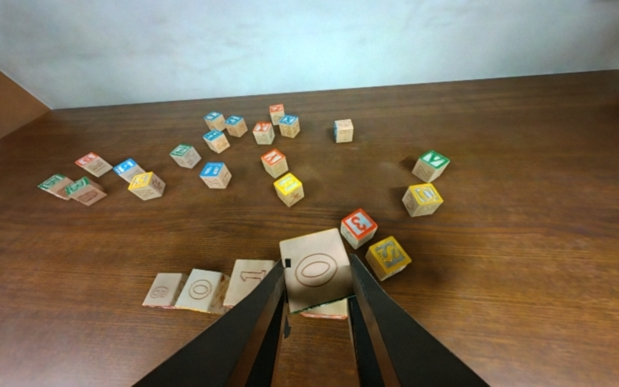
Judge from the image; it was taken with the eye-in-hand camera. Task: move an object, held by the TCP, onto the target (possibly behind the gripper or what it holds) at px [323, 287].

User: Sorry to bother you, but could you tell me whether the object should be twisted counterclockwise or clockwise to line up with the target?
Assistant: Clockwise

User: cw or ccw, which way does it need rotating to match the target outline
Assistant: cw

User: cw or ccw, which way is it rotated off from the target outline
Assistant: ccw

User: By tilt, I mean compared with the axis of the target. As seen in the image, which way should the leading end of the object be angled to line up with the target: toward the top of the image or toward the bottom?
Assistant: bottom

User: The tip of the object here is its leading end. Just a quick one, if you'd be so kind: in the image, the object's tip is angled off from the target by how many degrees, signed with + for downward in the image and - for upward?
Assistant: -4°

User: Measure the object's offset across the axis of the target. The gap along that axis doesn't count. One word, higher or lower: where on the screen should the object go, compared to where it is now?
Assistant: lower

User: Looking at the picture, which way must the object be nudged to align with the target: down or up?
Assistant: Down

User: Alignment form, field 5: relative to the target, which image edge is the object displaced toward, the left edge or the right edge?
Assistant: Left edge

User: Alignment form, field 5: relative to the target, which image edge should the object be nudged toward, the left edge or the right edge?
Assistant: Right edge

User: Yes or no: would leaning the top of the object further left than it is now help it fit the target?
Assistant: yes

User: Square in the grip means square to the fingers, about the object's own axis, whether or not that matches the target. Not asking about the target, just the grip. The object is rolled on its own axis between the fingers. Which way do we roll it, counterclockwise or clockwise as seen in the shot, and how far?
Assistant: Clockwise, 15°

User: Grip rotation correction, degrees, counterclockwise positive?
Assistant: -15°

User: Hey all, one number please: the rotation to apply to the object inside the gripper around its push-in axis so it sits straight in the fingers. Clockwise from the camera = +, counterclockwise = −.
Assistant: 15°
